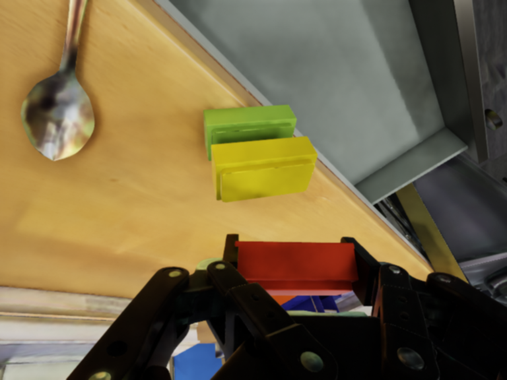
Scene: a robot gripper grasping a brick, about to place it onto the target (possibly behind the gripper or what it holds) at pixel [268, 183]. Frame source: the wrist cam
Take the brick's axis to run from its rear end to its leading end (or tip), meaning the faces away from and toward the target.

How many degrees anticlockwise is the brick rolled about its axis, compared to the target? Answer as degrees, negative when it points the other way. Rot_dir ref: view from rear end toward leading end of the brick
2
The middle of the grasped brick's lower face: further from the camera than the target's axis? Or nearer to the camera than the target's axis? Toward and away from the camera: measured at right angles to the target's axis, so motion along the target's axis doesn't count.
further
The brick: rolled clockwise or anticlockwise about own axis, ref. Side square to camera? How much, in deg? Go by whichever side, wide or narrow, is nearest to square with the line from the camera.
12° clockwise
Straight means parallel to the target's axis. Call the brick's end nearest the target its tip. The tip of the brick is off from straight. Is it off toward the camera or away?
toward
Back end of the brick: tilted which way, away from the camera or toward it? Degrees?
Away from the camera, 10°
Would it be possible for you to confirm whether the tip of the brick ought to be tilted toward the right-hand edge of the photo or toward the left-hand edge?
It ought to be tilted toward the left-hand edge.
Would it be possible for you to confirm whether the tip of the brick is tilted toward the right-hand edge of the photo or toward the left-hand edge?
It is tilted toward the right-hand edge.
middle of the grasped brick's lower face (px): (289, 249)
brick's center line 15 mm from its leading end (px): (291, 276)
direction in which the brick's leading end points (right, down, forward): [0.00, -0.89, 0.45]
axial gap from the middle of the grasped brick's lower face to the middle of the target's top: 39 mm
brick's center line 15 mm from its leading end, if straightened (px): (298, 273)
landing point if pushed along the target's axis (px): (270, 198)
